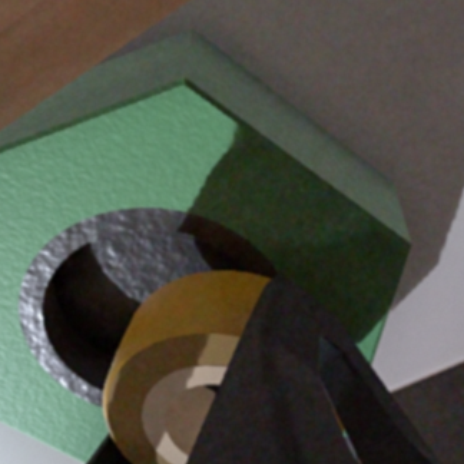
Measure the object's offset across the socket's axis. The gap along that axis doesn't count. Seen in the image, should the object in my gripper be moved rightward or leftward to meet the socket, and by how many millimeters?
Leftward, 16.1 mm
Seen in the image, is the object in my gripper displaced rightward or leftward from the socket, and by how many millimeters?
Rightward, 16.1 mm
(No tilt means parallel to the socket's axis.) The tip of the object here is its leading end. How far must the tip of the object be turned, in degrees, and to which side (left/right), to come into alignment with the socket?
8 degrees, left
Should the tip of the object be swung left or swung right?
It should be swung left.
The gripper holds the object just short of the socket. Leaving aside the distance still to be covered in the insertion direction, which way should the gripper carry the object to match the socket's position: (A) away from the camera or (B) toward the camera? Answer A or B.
B
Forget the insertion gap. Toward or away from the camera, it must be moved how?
Toward the camera
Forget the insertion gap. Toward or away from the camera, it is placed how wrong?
Too far away from the camera
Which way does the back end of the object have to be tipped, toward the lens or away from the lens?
Away from the lens
